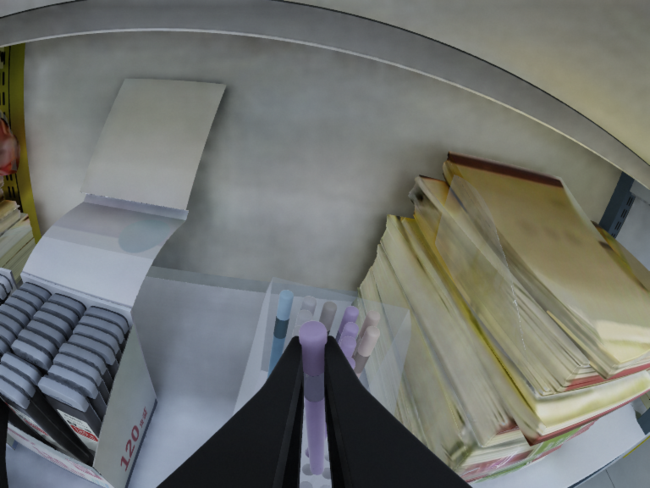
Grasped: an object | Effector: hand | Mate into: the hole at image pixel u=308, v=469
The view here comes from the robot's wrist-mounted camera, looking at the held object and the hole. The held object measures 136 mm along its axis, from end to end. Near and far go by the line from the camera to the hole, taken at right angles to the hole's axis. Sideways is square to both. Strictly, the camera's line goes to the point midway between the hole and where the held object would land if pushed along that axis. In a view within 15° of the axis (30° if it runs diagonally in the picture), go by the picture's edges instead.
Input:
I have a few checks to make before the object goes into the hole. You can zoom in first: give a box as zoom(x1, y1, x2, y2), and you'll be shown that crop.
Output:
zoom(250, 388, 350, 488)
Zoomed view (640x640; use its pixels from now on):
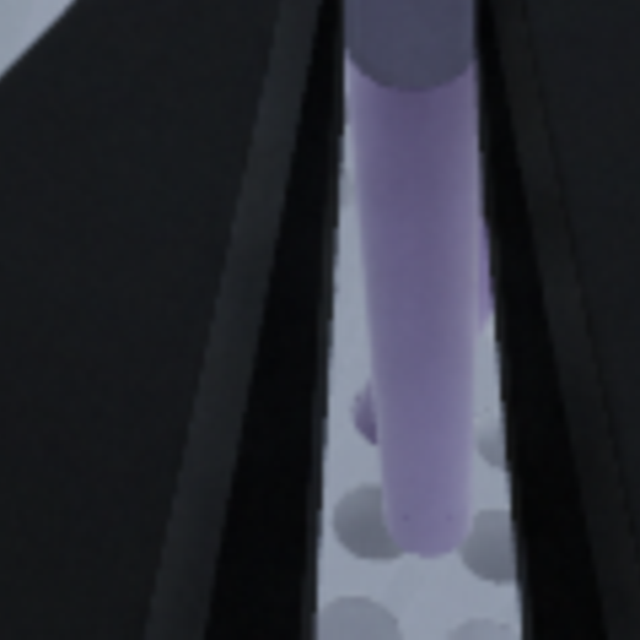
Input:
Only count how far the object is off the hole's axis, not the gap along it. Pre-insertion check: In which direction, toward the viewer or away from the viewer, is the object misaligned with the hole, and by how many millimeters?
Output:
Toward the viewer, 4 mm
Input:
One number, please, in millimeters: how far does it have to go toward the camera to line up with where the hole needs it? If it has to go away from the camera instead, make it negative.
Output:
-4 mm
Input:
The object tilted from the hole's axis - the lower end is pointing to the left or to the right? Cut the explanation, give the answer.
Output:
Right
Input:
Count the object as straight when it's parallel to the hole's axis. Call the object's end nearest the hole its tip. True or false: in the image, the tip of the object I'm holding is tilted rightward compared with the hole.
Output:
True
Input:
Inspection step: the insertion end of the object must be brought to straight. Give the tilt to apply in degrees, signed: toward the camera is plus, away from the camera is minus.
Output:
6.2°
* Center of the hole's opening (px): (376, 521)
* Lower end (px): (428, 523)
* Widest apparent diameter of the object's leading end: 87 px
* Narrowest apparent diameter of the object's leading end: 76 px
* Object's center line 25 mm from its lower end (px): (426, 440)
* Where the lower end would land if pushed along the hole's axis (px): (396, 573)
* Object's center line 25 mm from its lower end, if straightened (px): (481, 437)
